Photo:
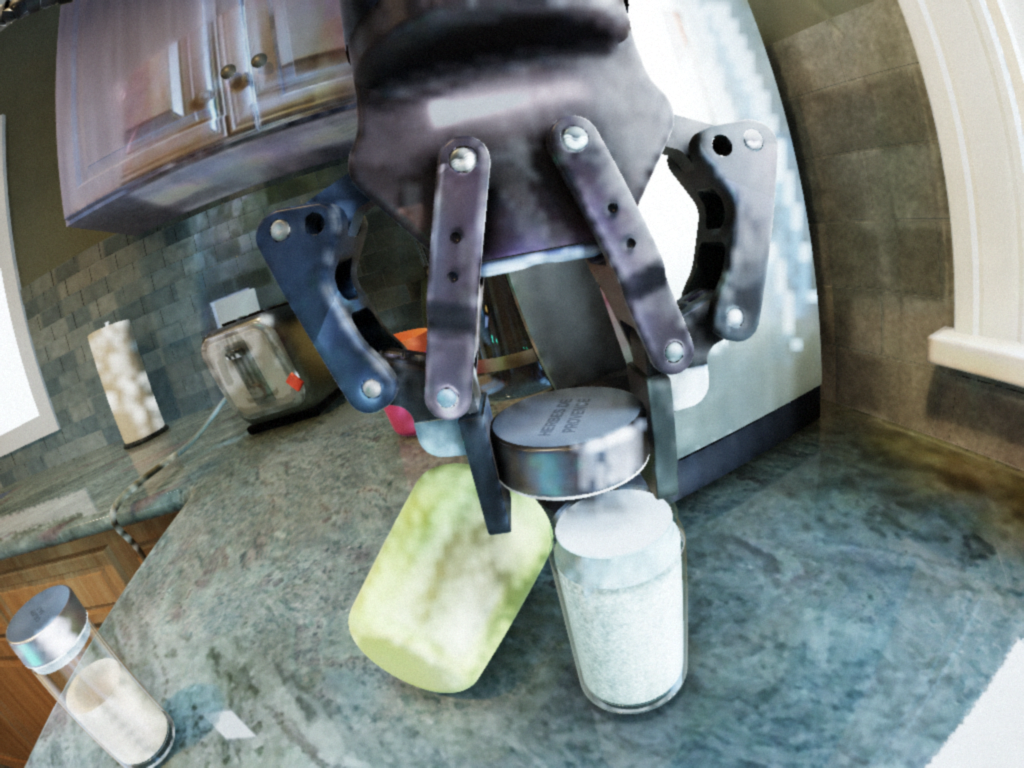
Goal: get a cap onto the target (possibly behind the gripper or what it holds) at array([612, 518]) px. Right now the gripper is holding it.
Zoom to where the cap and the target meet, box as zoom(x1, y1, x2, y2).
zoom(430, 350, 720, 640)
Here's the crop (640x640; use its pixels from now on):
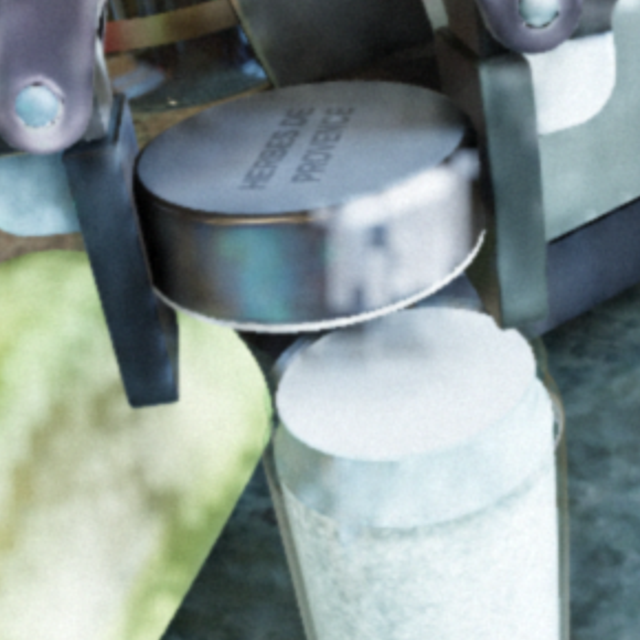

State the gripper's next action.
Swing the cap's back end 3° to the left, pivoting on its lower end. Shift the cap 0.9 cm to the right and 0.1 cm toward the viewer. Then slide it straight on.
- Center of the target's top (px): [403, 370]
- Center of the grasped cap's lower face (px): [314, 240]
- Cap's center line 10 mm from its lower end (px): [305, 171]
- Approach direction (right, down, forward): [0.23, 0.93, 0.28]
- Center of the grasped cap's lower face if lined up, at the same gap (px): [380, 231]
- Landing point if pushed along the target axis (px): [342, 377]
